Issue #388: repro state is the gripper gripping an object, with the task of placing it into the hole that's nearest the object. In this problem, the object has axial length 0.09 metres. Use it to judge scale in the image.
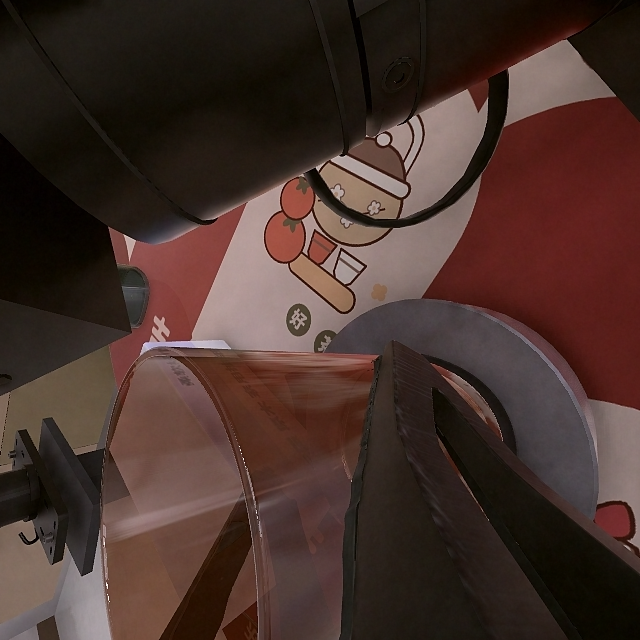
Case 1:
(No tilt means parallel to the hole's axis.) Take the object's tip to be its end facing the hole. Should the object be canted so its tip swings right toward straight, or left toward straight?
Left
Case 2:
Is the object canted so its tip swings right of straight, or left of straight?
Right
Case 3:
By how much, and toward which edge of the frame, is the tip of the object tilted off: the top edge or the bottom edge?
3.2° toward the bottom edge
